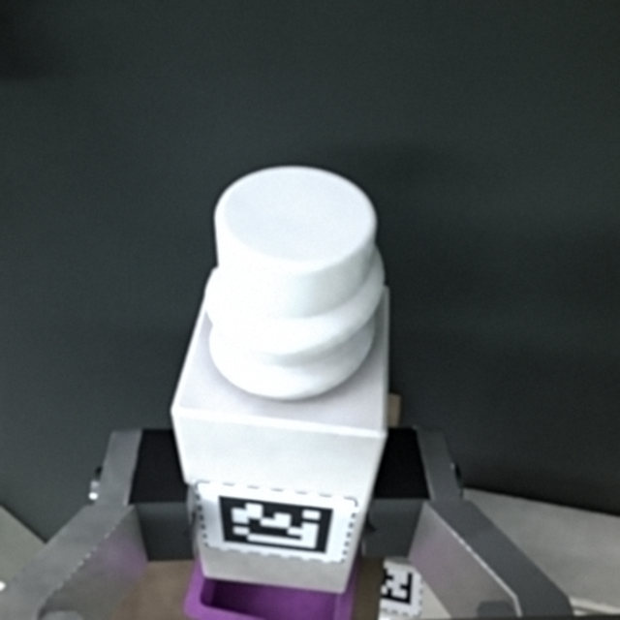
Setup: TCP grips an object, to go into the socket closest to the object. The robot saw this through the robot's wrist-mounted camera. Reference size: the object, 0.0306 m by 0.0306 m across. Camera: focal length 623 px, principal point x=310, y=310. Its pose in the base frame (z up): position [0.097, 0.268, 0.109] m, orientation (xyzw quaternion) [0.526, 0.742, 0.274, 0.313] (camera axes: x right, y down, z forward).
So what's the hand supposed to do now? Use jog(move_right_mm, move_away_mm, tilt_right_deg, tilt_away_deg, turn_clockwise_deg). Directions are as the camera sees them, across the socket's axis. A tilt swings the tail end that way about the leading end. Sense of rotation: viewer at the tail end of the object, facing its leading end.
jog(-0.1, -0.2, 0, -2, 5)
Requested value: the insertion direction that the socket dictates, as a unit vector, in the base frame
[0.98, 0.20, 0.00]
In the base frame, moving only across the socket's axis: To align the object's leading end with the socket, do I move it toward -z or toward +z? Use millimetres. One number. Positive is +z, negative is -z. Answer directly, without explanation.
0.2
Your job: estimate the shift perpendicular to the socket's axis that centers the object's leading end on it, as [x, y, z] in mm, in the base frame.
[0.0, -0.1, 0.2]
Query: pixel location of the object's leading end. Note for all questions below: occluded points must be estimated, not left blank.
x=282, y=517
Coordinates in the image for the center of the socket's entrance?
x=280, y=549
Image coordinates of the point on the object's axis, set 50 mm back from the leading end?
x=288, y=388
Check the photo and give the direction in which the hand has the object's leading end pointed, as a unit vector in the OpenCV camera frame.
[-0.05, 0.68, 0.73]
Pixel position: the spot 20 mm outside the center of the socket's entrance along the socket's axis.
x=282, y=517
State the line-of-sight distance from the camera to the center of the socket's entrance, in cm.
16.7 cm
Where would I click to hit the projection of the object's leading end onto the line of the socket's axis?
x=282, y=518
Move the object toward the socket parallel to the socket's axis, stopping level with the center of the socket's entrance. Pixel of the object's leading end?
x=280, y=548
